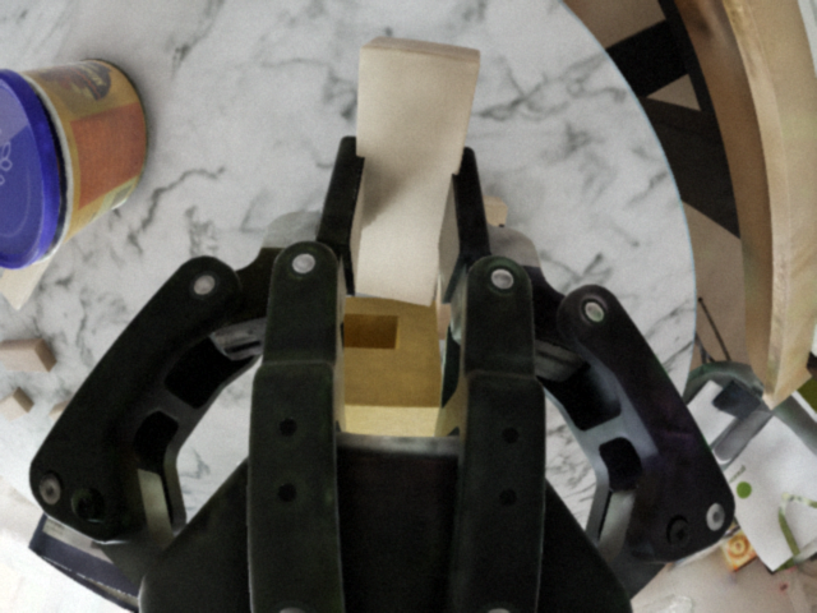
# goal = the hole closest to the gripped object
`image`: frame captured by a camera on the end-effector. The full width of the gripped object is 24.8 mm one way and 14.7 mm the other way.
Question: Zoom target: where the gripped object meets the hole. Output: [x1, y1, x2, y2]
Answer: [160, 0, 640, 480]
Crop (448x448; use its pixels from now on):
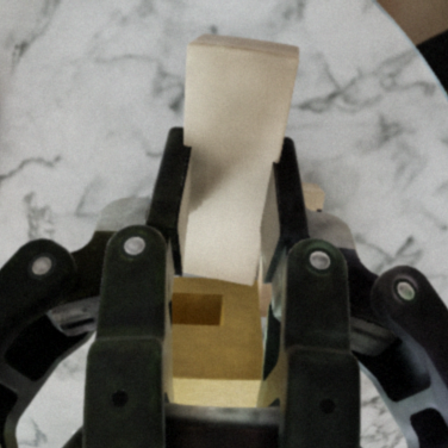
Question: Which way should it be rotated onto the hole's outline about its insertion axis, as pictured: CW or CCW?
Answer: CCW
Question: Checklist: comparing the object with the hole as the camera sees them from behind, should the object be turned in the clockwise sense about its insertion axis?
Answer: No
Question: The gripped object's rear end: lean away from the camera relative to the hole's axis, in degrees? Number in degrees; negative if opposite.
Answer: +1
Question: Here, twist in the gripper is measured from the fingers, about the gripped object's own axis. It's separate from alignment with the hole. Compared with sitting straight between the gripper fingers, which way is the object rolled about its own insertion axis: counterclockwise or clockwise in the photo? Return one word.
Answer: clockwise
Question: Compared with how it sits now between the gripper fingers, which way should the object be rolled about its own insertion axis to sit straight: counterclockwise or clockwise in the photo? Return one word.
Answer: counterclockwise
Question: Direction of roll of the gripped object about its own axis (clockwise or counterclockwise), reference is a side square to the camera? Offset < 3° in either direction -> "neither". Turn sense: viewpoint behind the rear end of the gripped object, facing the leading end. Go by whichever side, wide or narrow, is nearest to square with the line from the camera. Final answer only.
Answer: Clockwise
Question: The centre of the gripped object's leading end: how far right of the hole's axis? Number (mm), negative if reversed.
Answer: +10.4
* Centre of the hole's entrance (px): [191, 308]
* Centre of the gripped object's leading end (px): [221, 265]
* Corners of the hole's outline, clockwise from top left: [161, 292], [223, 294], [223, 325], [158, 323]
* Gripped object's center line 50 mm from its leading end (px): [235, 135]
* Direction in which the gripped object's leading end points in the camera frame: [-0.10, 0.64, 0.76]
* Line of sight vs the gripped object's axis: 44°
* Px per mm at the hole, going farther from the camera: 2.0
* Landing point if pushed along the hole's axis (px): [217, 307]
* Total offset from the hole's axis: 10.5 mm
